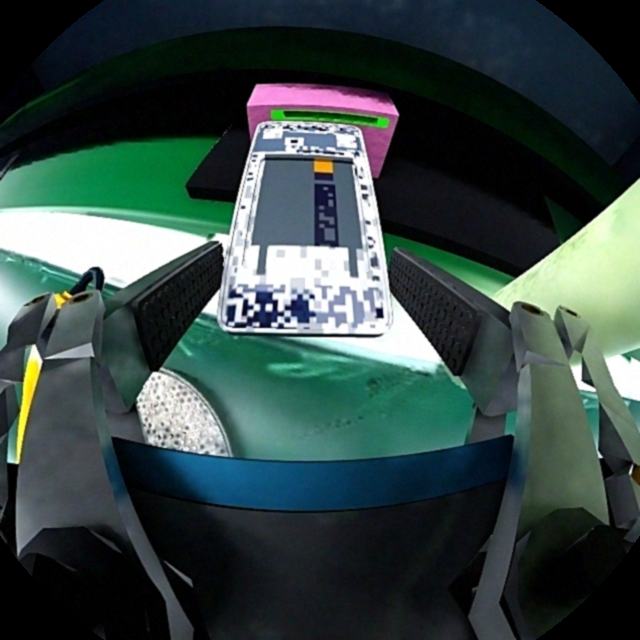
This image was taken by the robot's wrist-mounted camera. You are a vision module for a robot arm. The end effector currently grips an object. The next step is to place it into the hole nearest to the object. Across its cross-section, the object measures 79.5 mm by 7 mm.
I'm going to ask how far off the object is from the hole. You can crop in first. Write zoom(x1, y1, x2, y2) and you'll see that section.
zoom(210, 0, 580, 370)
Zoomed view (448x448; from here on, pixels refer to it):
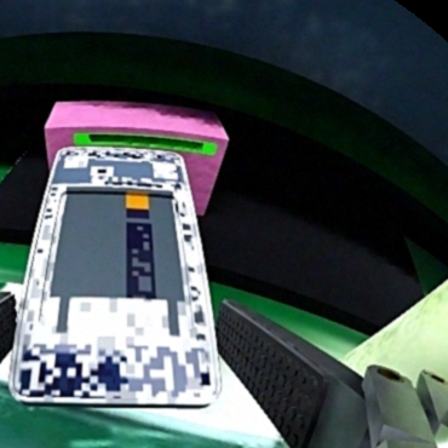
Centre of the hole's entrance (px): [146, 141]
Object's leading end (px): [120, 151]
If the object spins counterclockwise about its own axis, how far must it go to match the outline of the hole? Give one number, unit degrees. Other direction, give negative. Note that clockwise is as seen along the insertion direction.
1
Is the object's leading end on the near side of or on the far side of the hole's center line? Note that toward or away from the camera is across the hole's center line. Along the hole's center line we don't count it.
Near side
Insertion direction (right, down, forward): [-0.01, -0.95, 0.31]
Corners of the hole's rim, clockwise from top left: [88, 134], [203, 143], [201, 151], [89, 143]
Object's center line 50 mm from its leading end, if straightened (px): [119, 195]
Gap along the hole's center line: 22.9 mm
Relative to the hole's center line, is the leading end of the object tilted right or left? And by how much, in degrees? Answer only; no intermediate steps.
0°
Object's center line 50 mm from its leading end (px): [119, 195]
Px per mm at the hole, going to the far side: 1.1
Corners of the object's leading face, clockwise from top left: [64, 146], [176, 152], [175, 160], [64, 155]
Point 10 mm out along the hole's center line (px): [147, 147]
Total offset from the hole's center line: 18.2 mm
